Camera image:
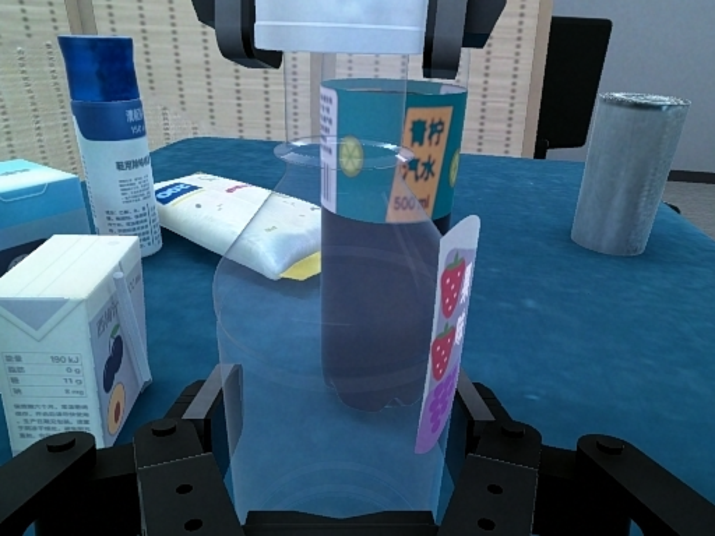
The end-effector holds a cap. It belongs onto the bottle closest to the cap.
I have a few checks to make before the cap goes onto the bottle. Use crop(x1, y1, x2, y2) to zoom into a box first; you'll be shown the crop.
crop(200, 0, 470, 270)
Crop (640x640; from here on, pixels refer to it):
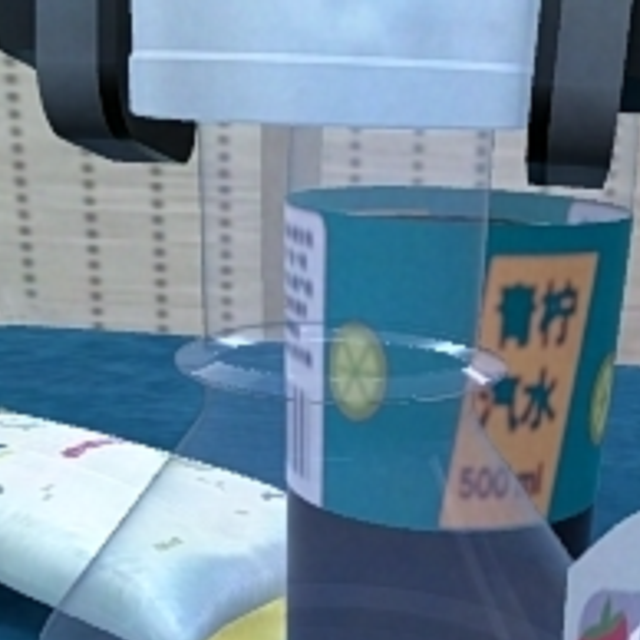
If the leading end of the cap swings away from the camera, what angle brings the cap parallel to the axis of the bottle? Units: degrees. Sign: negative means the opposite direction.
1
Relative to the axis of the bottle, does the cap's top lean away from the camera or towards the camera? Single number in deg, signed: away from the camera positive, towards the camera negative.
1
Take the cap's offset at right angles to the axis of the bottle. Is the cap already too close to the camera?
Yes
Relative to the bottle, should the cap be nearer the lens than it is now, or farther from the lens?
Farther
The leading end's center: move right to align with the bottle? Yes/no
Yes
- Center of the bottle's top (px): [343, 346]
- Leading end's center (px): [335, 120]
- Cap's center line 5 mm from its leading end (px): [337, 53]
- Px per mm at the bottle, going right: 11.0
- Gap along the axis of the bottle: 18.8 mm
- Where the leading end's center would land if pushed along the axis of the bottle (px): [331, 350]
